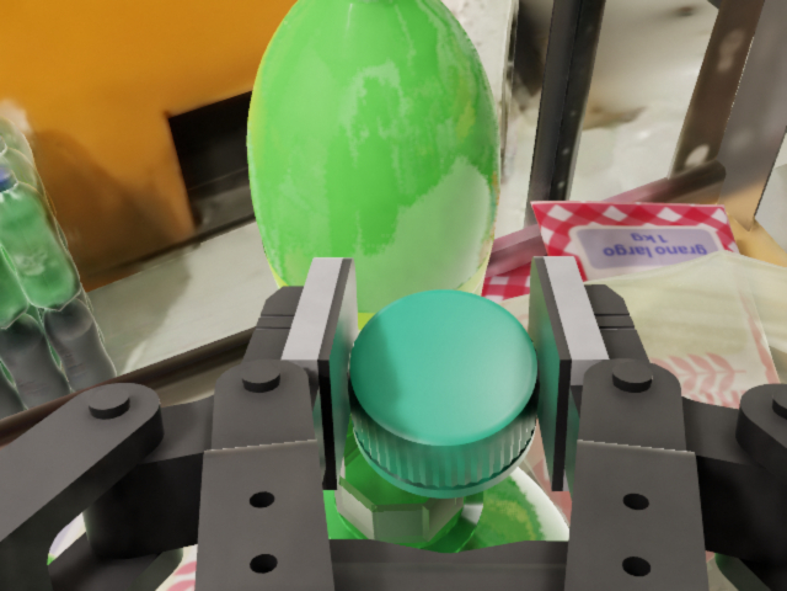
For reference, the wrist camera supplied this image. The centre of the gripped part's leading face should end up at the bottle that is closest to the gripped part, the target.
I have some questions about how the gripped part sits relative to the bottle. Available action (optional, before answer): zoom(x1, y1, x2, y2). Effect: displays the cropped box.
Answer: zoom(250, 231, 610, 591)
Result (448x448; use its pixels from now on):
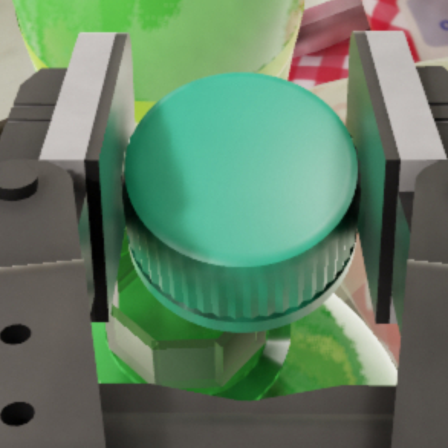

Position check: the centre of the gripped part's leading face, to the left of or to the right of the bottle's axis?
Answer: Right

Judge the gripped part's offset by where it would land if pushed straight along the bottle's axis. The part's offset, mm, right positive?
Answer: 8 mm

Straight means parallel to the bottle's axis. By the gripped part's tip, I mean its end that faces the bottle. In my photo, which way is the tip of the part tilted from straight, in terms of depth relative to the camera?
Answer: Away from the camera

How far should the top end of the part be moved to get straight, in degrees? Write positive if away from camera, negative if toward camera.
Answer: +3°

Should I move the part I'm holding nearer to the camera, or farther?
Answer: I should move it farther.

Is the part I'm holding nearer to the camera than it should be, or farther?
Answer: It's nearer than it should be.
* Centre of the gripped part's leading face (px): [241, 227]
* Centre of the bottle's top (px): [184, 274]
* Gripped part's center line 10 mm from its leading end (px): [240, 188]
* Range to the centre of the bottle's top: 17.7 cm
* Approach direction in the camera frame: [0.03, 0.65, 0.76]
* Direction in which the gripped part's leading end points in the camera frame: [0.05, 0.62, 0.79]
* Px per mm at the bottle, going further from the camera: 5.8
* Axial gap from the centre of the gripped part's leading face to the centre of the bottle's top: 15 mm
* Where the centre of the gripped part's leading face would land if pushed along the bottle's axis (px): [239, 285]
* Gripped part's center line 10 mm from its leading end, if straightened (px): [242, 185]
